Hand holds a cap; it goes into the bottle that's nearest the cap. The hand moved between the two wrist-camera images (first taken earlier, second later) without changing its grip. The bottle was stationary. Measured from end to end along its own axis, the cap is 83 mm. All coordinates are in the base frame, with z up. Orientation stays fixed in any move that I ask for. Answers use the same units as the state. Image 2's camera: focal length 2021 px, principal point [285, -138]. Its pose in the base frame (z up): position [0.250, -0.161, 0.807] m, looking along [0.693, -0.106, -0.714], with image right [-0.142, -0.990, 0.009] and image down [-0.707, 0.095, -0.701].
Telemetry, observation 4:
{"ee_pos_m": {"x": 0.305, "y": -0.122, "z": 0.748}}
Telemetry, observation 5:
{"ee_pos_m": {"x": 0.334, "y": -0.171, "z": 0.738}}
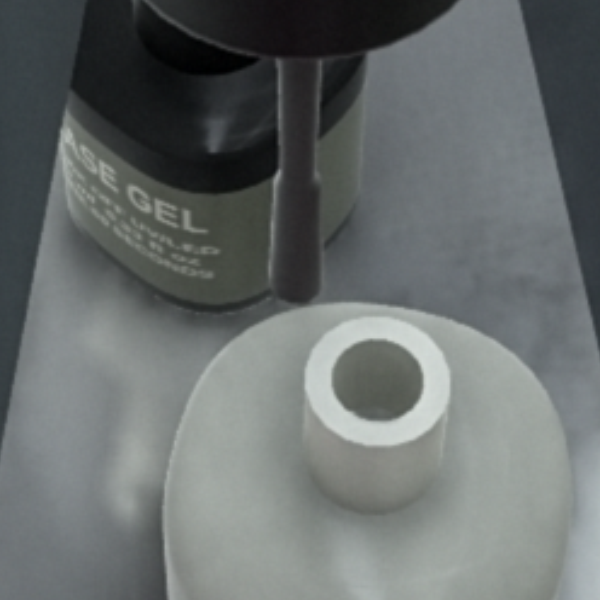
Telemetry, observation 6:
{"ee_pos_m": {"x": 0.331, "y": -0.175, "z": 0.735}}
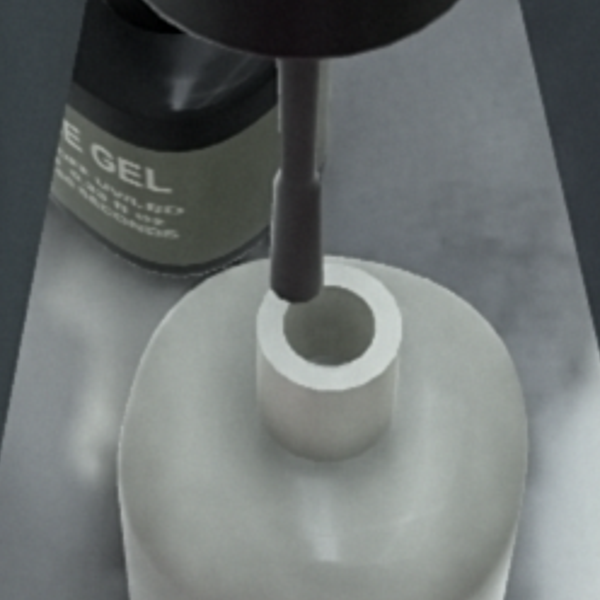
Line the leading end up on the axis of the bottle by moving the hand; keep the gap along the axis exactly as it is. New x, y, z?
{"x": 0.334, "y": -0.178, "z": 0.735}
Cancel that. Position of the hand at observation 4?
{"x": 0.305, "y": -0.122, "z": 0.748}
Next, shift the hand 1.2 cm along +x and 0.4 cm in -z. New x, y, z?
{"x": 0.343, "y": -0.175, "z": 0.731}
